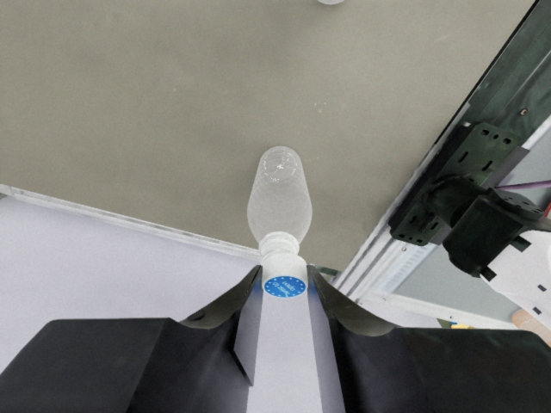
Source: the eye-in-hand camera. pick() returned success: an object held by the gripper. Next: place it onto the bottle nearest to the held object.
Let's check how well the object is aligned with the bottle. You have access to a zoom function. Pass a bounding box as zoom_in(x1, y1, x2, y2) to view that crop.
zoom_in(210, 240, 310, 340)
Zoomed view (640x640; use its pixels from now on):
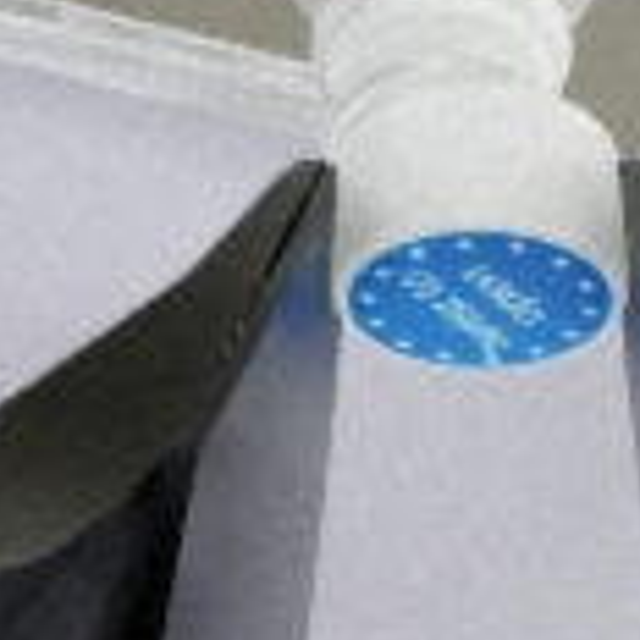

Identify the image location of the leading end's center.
(477, 169)

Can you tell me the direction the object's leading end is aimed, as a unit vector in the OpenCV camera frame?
[0.02, -0.65, 0.76]

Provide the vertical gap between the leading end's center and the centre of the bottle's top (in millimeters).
4.7 mm

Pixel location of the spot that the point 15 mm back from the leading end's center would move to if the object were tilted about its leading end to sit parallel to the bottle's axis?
(478, 285)

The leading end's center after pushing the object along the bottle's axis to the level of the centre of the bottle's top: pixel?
(477, 137)

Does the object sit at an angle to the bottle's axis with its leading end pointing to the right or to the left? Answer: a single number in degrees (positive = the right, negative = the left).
0

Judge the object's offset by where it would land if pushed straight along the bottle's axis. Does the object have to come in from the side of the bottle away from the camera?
No

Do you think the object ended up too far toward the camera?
Yes

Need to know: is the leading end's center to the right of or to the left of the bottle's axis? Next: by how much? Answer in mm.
right, 4.3 mm

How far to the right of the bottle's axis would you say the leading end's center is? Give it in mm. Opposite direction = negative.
+4.3

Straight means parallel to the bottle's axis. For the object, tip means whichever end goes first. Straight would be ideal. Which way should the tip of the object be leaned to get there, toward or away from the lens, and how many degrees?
Away from the lens, 9°

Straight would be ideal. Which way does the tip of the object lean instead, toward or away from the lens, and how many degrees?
Toward the lens, 9°
